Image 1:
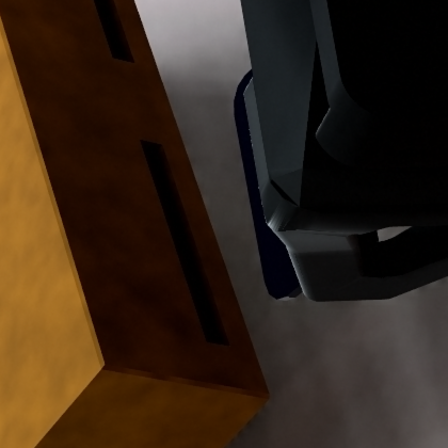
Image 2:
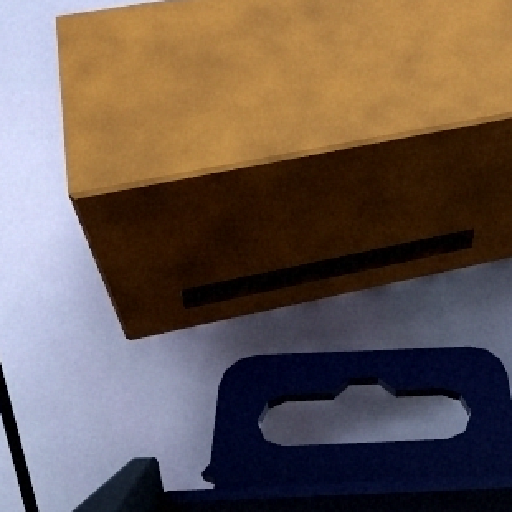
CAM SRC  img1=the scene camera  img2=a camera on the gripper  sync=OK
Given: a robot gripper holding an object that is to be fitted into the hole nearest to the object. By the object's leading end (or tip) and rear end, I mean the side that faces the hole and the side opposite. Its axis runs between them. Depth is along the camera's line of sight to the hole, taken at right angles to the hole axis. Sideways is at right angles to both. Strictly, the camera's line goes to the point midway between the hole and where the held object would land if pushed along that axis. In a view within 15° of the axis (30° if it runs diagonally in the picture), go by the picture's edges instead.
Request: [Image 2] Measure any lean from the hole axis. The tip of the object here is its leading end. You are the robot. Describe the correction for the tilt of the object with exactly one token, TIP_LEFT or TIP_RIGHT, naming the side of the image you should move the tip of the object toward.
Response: TIP_LEFT
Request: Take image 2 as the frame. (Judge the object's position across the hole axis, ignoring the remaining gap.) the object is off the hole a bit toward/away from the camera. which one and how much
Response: away, 7.7 mm
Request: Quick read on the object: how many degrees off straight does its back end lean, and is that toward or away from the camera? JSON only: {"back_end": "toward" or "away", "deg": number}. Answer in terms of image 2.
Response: {"back_end": "toward", "deg": 7}
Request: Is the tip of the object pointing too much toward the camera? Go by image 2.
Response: No
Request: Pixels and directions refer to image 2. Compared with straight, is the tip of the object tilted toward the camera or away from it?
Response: The tip is tilted 7° away from the camera.
